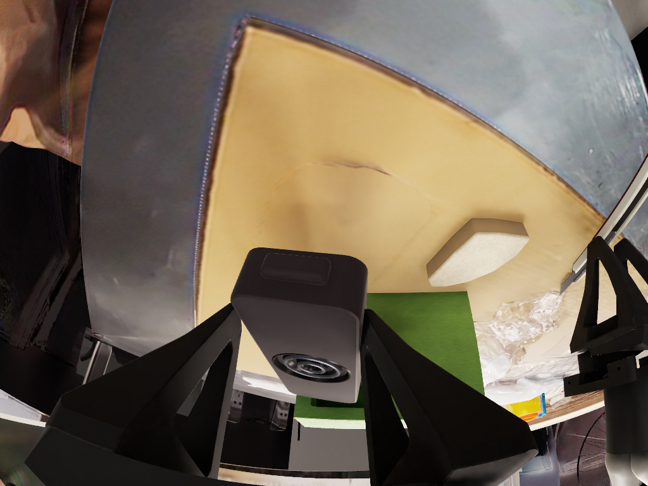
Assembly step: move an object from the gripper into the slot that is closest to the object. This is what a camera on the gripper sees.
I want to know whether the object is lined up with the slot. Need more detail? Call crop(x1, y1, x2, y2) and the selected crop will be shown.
crop(240, 250, 430, 440)
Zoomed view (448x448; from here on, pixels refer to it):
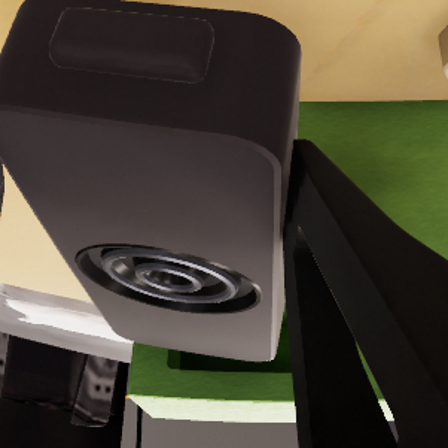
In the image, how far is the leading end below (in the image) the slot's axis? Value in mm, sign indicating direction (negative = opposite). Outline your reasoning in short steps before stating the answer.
Leading end at (201, 320), slot at (250, 335)
Gap along the axis ≈ 3.7 mm
Pushed straight in, it lands at (202, 323)
Its miss has a component of 12.9 px toward the top of the picture
Scale that way ≈ 3.32 px/mm
Offset = 12.9 / 3.32 = 3.9 mm
Answer: -3.9
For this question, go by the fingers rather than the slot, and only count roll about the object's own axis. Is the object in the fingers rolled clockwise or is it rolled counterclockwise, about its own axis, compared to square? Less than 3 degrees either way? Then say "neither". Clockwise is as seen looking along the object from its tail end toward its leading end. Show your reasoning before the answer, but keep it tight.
Across its leading end, its midline runs from (137, 310) to (268, 330)
Square in the fingers, that would run from (135, 320) to (268, 319)
So it's rolled about 10° clockwise
Answer: clockwise
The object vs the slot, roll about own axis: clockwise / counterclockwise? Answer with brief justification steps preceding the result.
Across its leading end, its midline runs from (137, 310) to (268, 330)
Matched to the slot, that would run from (135, 317) to (268, 322)
So it's rolled about 7° clockwise
Answer: clockwise
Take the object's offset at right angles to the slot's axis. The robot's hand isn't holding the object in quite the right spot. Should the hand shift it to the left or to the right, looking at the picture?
It should shift it to the right.
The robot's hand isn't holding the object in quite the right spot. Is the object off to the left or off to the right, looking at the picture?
It's off to the left.
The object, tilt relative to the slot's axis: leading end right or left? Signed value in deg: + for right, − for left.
1
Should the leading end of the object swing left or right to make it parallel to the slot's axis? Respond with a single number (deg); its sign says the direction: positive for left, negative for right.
1
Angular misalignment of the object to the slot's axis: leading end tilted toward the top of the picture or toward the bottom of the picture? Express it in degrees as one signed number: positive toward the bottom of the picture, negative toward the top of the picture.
1
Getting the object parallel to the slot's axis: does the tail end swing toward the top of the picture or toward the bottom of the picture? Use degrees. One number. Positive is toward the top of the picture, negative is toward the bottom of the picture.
-1
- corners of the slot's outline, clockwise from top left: (171, 296), (331, 299), (332, 372), (165, 369)
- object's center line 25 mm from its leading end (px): (193, 295)
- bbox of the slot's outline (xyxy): [165, 296, 332, 372]
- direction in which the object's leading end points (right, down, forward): [0.09, 0.66, 0.74]
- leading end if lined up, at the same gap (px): (250, 332)
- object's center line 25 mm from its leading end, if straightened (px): (194, 297)
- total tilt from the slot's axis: 1 degree
